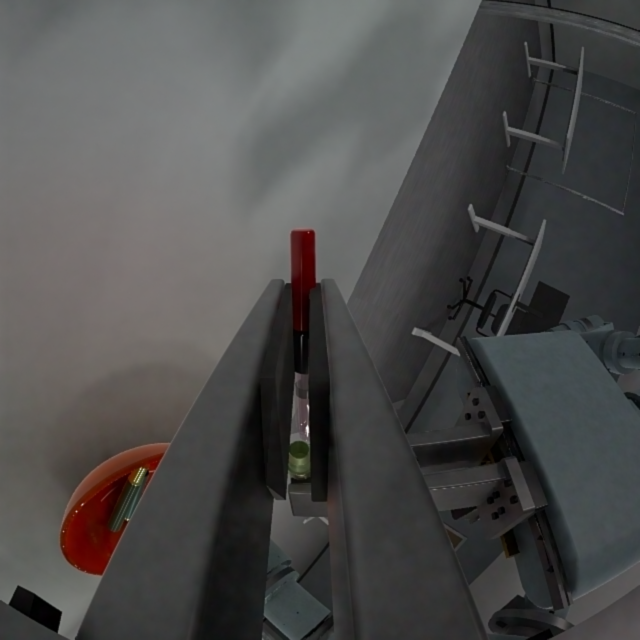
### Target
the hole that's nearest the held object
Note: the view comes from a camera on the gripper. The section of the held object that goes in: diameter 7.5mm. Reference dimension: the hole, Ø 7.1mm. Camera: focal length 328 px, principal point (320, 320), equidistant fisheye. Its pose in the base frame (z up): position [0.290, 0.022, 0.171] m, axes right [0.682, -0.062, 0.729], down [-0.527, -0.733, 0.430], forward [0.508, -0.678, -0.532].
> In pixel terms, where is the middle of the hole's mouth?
(298, 449)
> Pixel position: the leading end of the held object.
(307, 435)
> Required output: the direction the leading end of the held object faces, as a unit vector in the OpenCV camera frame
[0.00, 0.90, 0.43]
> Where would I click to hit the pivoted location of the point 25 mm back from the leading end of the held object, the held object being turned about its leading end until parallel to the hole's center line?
(305, 390)
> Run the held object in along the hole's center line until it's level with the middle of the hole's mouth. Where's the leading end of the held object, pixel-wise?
(307, 440)
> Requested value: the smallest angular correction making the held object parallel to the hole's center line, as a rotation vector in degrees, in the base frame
[8, -1, 8]
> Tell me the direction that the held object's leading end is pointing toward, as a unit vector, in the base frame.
[-0.26, -0.95, 0.16]
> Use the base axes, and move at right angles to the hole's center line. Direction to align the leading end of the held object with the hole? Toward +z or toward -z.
+z
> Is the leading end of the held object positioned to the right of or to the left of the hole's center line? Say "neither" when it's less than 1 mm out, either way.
right
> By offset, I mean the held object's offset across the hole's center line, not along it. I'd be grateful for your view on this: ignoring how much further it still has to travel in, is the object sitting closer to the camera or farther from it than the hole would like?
farther
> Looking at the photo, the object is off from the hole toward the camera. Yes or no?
No
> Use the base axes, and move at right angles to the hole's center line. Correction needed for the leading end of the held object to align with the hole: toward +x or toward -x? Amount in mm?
5 mm -x
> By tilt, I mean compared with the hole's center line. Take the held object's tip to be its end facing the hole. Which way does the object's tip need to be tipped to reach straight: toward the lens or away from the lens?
Away from the lens, by 12°.
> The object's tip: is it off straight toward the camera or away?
Toward, by 12°.
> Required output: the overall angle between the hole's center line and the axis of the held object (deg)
12
